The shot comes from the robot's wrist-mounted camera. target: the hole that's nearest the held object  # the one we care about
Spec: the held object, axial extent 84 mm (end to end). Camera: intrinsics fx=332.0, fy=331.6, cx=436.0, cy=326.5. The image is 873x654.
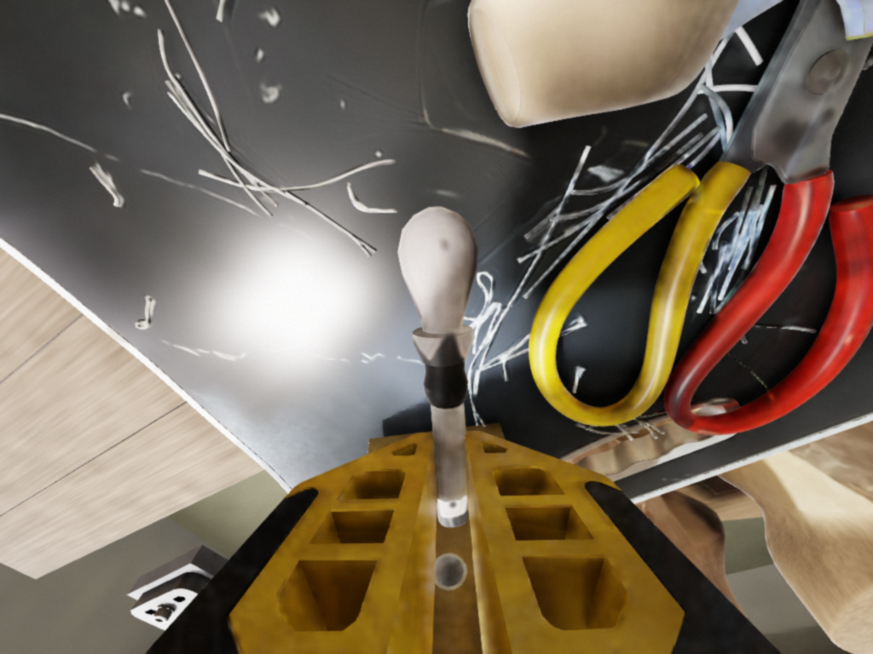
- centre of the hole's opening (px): (449, 570)
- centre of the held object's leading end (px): (453, 521)
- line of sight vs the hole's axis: 26 deg
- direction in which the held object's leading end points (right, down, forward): [0.05, 0.96, 0.28]
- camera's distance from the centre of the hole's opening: 13.8 cm
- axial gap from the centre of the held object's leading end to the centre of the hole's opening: 31.1 mm
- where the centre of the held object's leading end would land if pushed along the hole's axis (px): (457, 580)

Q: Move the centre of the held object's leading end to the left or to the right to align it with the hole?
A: left

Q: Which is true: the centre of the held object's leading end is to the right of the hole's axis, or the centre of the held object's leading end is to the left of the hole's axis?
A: right

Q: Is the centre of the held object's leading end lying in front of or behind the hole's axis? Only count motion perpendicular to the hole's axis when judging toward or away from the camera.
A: in front

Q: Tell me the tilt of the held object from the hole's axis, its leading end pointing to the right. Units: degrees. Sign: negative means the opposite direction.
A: -1

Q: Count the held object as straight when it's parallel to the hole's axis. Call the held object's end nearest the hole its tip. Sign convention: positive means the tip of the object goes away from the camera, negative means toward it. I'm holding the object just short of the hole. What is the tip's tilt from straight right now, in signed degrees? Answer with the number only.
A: -11
